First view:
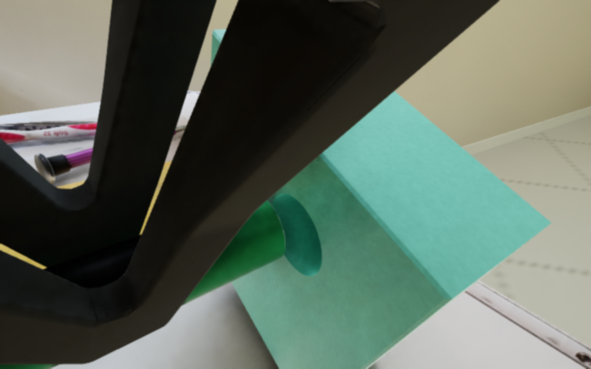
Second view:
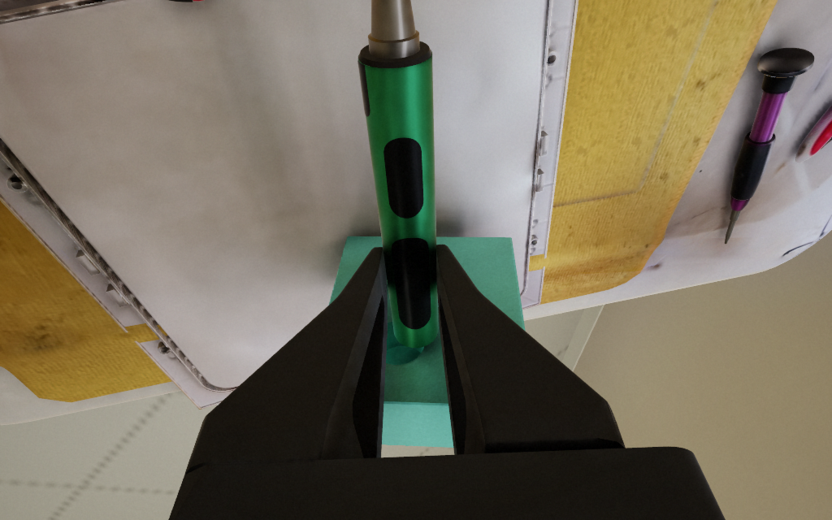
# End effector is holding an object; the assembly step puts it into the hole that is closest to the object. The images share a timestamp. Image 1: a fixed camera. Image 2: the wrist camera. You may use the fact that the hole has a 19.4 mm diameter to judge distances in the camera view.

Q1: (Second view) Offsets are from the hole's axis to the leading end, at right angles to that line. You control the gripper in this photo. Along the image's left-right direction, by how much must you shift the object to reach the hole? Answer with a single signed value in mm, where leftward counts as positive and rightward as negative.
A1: +6.8 mm
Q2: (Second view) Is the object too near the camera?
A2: No
